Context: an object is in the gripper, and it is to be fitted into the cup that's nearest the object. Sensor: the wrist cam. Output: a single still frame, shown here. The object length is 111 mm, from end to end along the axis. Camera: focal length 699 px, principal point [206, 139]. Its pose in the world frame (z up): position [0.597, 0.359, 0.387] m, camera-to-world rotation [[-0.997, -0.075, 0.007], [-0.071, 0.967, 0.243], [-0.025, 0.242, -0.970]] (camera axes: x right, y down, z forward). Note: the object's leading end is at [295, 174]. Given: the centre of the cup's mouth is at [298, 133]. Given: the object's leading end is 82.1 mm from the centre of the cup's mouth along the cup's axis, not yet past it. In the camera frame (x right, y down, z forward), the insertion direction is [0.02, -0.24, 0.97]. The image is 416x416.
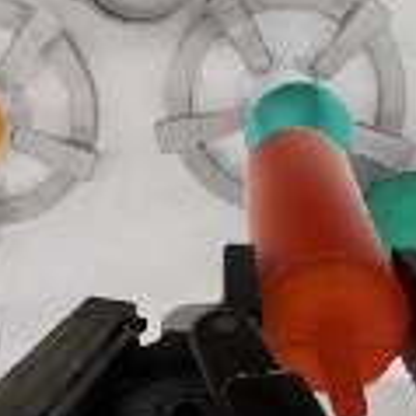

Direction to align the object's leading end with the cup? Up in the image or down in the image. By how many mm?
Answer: down, 5 mm
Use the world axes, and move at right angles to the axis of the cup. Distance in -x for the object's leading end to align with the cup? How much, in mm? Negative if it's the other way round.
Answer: 10
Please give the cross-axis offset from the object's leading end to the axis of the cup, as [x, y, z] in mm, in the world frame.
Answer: [-9.9, 4.7, 0.0]
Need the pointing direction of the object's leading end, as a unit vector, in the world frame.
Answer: [0.00, -0.10, -0.99]
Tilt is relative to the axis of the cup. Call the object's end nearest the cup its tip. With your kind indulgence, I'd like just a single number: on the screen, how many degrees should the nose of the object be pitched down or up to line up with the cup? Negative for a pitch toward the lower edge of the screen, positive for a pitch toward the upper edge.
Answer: -5.9°
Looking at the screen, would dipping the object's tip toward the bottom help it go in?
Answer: Yes
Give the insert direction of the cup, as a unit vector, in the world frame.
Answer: [0.00, 0.00, -1.00]
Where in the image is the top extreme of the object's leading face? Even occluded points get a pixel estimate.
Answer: [297, 125]
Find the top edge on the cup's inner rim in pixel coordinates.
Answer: [300, 82]
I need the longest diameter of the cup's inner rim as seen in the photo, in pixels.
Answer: 104 px
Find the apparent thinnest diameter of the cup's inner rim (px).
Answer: 98 px
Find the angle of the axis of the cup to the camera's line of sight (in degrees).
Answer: 14.7 degrees
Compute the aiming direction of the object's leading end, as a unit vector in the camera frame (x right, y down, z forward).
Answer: [0.03, -0.34, 0.94]
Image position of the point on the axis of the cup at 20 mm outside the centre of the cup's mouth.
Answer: [303, 144]
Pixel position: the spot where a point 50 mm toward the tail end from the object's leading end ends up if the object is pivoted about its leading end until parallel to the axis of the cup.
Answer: [314, 229]
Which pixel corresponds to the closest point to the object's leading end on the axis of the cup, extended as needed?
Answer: [323, 190]
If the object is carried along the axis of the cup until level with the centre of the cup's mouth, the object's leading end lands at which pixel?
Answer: [277, 121]
